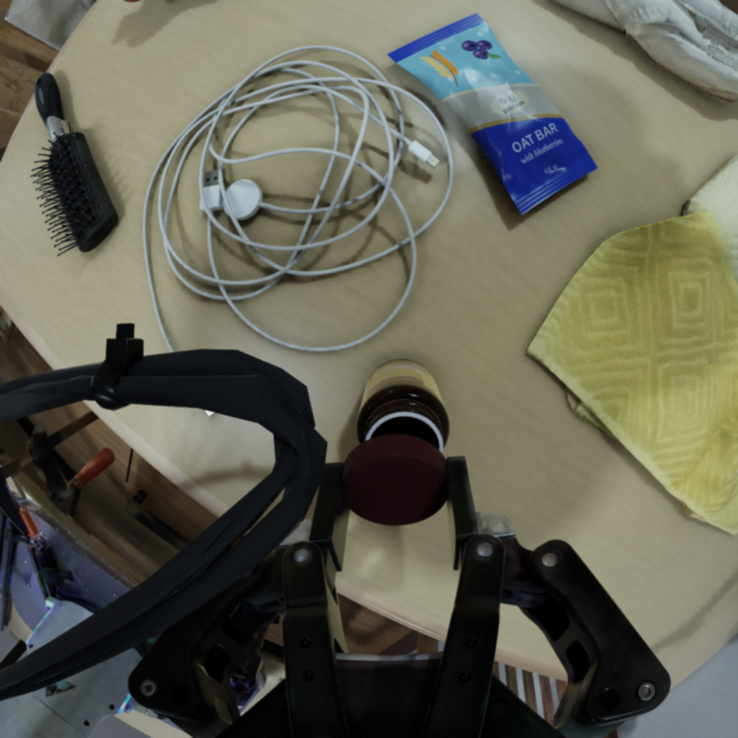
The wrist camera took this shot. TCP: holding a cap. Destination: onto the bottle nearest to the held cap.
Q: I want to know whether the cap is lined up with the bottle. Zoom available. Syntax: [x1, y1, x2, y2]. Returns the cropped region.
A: [300, 400, 490, 590]
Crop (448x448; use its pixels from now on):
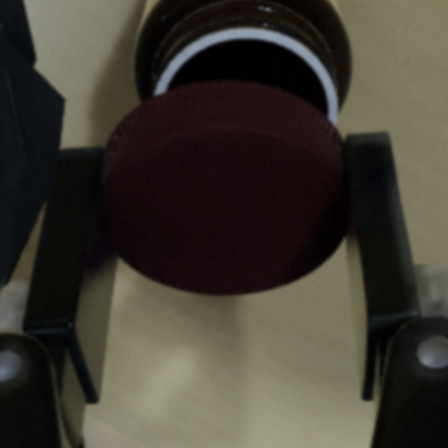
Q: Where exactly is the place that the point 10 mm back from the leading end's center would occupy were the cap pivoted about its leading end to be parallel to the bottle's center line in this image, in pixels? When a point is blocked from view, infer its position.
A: [224, 205]
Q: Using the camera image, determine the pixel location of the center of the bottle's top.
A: [245, 116]
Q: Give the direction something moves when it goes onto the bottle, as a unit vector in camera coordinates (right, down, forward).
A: [0.07, -0.23, 0.97]
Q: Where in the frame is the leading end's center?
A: [225, 174]
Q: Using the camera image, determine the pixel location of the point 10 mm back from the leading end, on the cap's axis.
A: [224, 219]
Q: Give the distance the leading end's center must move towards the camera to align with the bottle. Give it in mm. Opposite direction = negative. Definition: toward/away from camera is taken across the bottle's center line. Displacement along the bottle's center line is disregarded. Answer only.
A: 0
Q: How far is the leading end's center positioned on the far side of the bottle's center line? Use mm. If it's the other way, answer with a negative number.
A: 0
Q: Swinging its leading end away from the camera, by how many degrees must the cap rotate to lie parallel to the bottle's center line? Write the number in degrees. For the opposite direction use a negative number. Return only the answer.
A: +16
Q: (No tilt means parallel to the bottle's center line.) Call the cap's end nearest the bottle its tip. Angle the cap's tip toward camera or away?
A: away
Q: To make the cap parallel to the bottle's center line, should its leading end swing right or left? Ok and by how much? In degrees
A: 0°
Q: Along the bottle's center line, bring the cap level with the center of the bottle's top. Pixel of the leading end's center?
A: [225, 118]
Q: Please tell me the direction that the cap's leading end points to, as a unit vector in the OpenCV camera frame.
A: [0.06, -0.49, 0.87]
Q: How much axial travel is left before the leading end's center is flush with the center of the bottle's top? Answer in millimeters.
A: 21 mm
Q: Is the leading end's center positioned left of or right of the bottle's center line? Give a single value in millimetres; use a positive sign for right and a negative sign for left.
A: -4
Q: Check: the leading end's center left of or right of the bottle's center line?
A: Left
